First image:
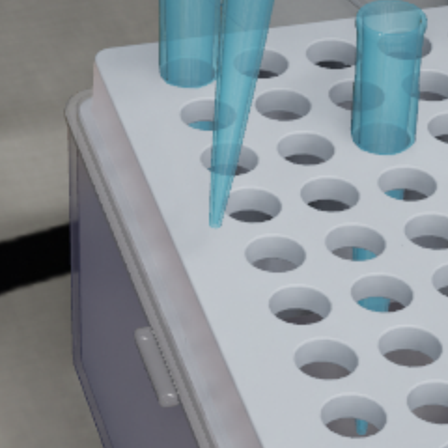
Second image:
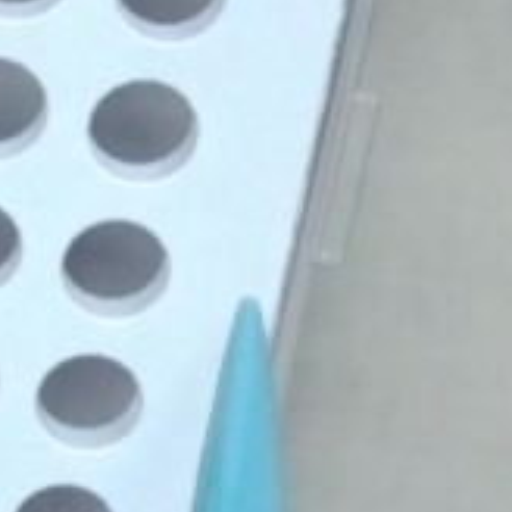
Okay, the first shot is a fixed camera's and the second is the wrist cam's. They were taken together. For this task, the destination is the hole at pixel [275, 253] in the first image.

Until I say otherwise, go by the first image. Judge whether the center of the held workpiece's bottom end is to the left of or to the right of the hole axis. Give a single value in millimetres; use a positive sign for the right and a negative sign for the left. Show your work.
Leading end at [214, 225], hole at [275, 253]
Gap along the axis ≈ 7.3 mm
Pushed straight in, it lands at [212, 271]
Its miss has a component of 61.3 px to the left
Scale that way ≈ 7.99 px/mm
Offset = 61.3 / 7.99 = 7.7 mm
Answer: -7.7

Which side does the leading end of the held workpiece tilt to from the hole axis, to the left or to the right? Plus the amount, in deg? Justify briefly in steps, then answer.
Leading end at [214, 225]
20 mm back along its center line: [235, 88]
If it were straight, that would be at [221, 91]
The difference has a component of 13.9 px to the right
At about 8.42 px/mm, that's 13.9 / 8.42 = 1.7 mm
Its back end leans asin(1.7 / 20) = 5° that way, so its leading end points to the left
Answer: 5° left

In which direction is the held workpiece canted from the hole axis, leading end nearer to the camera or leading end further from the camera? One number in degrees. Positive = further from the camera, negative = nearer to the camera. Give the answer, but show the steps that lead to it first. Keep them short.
If it were straight, the held workpiece would be seen about 53° from end-on
It's seen about 56° from end-on
Its back end leans 56 - 53 = 3° further from the camera, so its leading end points nearer to the camera
Answer: -3

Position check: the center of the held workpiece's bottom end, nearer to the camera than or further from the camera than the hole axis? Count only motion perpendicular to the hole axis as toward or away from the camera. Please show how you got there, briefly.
The first image: leading end at [214, 225], hole at [275, 253]
The second image: leading end at [249, 305], hole at [115, 271]
Let g be the gap along the axis, d the offset away from the first image's camera, and s the offset to the right in the first image
s ≈ -7.7 mm
In the first image it looks 2.9 mm out along the axis: 0.79 g + 0.61 d + 0.01 s = 2.9
In the second image it looks 8.9 mm across the axis (right is positive): -0.56 d - 0.83 s = 8.9
Solving: g = 7.2 mm, d = -4.5 mm
Answer: Nearer
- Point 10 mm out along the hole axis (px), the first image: [279, 189]
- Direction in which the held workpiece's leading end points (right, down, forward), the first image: [-0.09, 0.83, 0.55]
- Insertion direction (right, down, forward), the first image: [0.00, 0.81, 0.58]
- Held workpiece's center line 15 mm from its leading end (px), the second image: [245, 398]
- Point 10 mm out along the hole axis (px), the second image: [121, 329]
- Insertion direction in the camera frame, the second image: [0.02, -0.45, 0.89]
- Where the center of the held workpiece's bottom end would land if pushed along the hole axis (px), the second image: [241, 264]
